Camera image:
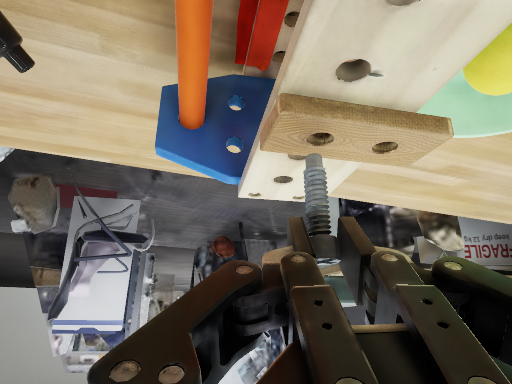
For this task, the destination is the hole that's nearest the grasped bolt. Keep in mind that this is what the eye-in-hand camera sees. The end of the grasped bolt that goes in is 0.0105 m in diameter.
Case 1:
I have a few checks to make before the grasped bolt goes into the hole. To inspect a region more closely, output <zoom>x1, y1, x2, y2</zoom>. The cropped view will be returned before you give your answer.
<zoom>250, 120, 360, 230</zoom>
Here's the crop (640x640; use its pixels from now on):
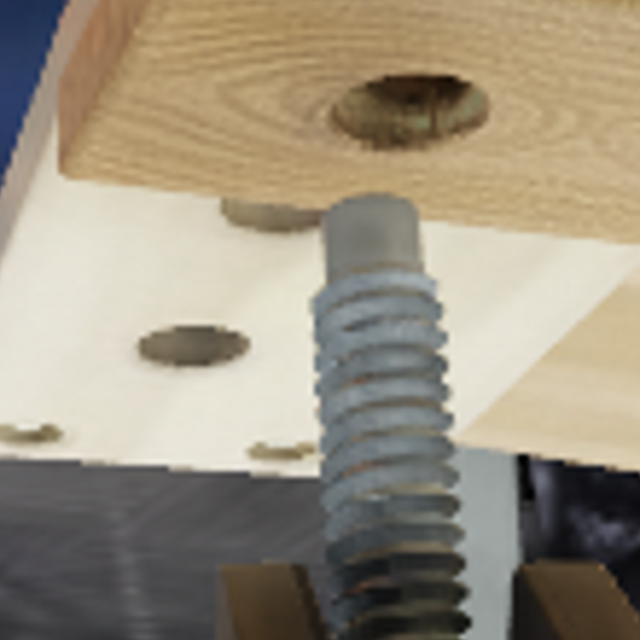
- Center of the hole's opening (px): [408, 113]
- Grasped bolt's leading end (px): [369, 212]
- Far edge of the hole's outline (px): [409, 149]
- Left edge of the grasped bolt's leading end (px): [320, 216]
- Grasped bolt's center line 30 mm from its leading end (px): [394, 549]
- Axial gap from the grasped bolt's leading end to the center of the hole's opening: 9.0 mm
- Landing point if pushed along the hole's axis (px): [365, 118]
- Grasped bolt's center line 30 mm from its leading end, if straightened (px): [385, 549]
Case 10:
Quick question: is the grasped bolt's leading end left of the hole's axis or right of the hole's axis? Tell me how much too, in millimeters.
Left, 3.7 mm
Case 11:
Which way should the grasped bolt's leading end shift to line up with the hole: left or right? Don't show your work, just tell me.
Right
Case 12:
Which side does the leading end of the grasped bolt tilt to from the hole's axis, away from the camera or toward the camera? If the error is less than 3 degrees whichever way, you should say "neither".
neither
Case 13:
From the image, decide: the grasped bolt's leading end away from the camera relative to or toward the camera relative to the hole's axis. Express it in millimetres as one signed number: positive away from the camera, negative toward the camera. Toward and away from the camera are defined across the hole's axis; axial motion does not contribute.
0.2
